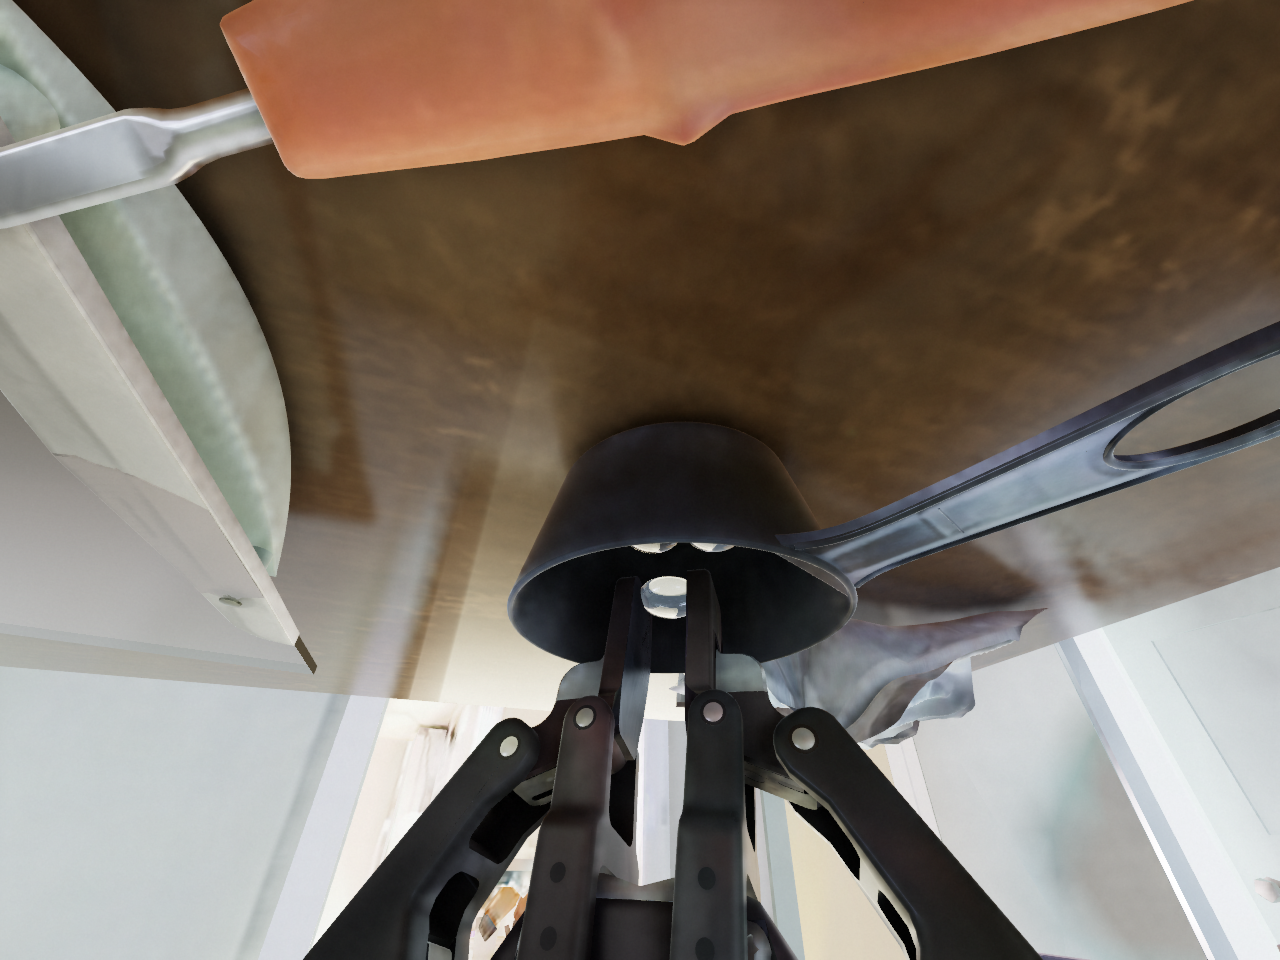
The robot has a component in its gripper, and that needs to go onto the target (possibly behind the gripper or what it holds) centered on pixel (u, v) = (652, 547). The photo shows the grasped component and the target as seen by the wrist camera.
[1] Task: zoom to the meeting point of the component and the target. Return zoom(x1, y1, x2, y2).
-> zoom(610, 510, 730, 630)
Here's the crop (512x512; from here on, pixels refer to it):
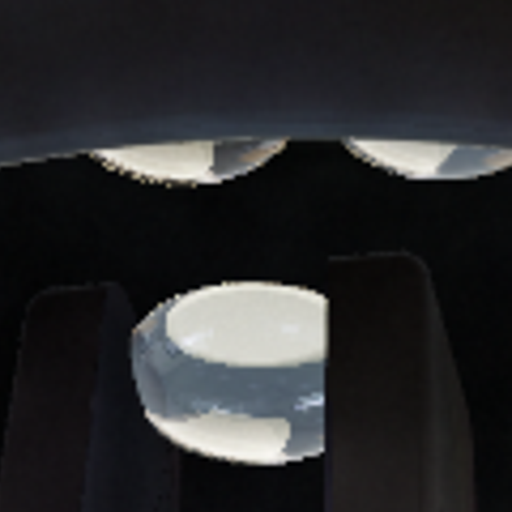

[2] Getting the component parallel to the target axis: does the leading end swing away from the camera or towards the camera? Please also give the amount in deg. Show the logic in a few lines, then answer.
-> If it were straight, the component would be seen about 65° from end-on
It's seen about 64° from end-on
Its back end leans 65 - 64 = 1° towards the camera, so its leading end points away from the camera
Answer: Towards, 1 degree

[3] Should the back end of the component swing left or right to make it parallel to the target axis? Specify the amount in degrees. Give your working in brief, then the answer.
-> Leading end at (254, 327)
10 mm back along its center line: (254, 457)
If it were straight, that would be at (257, 458)
The difference has a component of 2.4 px left
At about 14.15 px/mm, that's 2.4 / 14.15 = 0.2 mm
Its back end leans asin(0.2 / 10) = 1° that way, so its leading end points right
Answer: Right, 1 degree

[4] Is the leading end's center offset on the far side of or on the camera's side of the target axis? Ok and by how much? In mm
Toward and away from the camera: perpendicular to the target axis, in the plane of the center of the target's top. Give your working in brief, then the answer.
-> Leading end at (254, 327), target at (181, 159)
Gap along the axis ≈ 12.8 mm
Pushed straight on, it lands at (251, 173)
Its miss has a component of 13.6 px away from the camera
Scale that way ≈ 6.34 px/mm
Offset = 13.6 / 6.34 = 2.1 mm
Answer: Far side, 2.1 mm

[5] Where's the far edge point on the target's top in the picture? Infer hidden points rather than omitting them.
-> (183, 195)

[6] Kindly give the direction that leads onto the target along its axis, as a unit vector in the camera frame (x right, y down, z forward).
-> [0.02, -0.80, 0.60]

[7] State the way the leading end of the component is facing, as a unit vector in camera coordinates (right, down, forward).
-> [0.04, -0.79, 0.62]

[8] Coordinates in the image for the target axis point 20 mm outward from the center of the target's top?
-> (181, 408)

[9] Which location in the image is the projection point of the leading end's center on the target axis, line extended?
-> (181, 314)
